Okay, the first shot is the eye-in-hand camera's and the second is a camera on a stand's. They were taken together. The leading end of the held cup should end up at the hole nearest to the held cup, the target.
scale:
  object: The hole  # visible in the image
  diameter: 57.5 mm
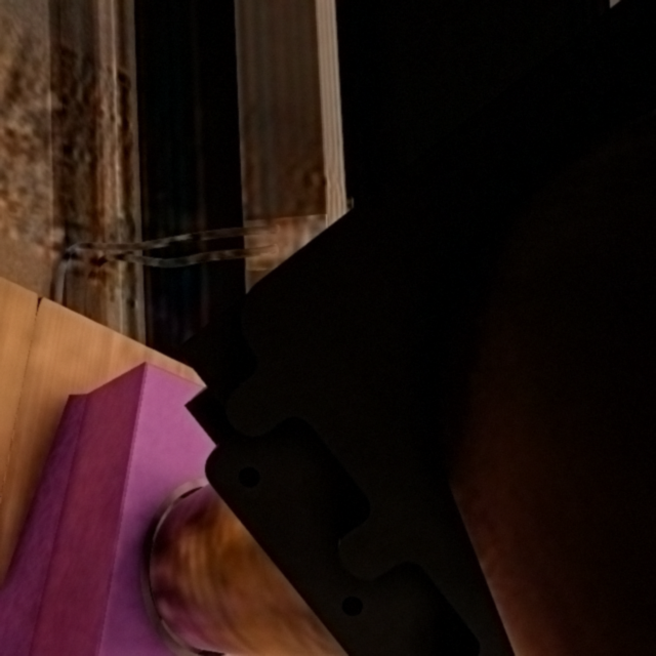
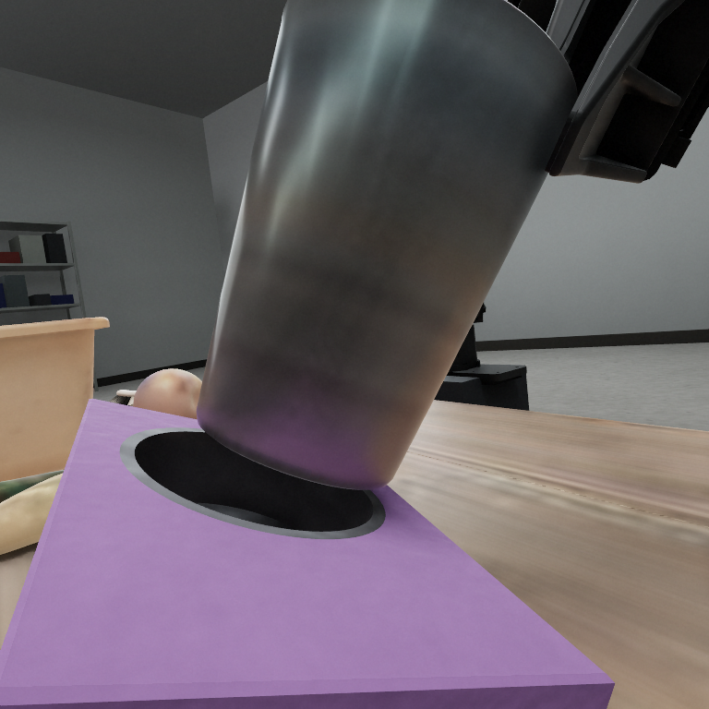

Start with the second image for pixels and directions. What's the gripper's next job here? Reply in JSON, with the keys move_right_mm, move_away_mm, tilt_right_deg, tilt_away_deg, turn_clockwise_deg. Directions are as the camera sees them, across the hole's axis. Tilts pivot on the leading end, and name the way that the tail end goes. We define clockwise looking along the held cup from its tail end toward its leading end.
{"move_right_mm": -6.2, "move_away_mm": -4.6, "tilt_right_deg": -2, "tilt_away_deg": -2, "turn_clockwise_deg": 0}
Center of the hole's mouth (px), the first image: [216, 566]
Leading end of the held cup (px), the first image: [211, 567]
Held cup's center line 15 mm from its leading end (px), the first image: [238, 561]
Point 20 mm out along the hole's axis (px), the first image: [254, 557]
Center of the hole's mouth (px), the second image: [260, 473]
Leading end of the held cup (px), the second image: [293, 451]
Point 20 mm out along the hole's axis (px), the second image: [284, 394]
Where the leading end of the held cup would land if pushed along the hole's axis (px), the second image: [286, 474]
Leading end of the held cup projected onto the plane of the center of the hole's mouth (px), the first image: [199, 569]
